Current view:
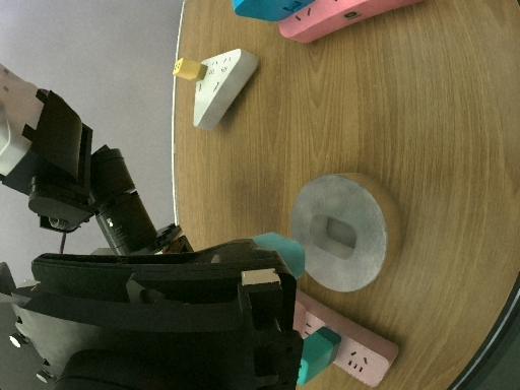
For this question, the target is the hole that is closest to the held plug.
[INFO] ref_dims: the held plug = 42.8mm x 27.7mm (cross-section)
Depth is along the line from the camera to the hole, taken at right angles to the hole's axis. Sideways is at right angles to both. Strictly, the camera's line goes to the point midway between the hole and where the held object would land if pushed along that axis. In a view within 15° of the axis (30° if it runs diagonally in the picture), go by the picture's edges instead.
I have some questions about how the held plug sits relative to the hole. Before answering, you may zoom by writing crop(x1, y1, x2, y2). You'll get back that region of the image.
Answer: crop(260, 190, 390, 320)
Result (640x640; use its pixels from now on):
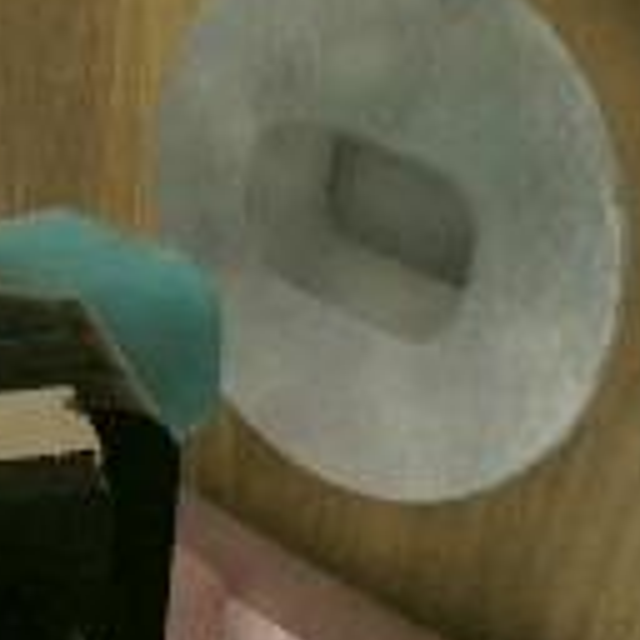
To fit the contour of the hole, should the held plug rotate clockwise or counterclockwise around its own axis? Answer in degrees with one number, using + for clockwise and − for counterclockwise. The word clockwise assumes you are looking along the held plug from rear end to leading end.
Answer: 5.6
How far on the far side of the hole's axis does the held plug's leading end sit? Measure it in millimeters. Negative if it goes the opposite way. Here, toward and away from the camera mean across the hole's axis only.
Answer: 21.9
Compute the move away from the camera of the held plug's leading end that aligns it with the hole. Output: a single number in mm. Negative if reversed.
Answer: -21.9
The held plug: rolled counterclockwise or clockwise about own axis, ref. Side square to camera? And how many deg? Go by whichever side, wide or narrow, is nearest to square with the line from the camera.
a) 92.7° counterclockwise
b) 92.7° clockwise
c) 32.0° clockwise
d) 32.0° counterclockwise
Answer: c
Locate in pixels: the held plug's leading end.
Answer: (197, 288)
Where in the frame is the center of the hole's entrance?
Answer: (350, 226)
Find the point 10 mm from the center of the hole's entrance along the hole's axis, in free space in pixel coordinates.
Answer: (310, 242)
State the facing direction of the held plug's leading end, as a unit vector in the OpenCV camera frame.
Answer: [0.82, -0.11, 0.56]
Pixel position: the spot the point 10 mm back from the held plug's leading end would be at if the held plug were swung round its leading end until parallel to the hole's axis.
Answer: (151, 304)
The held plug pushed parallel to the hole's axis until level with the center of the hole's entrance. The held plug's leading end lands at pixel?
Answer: (258, 265)
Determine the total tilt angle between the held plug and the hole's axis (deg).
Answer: 0.7
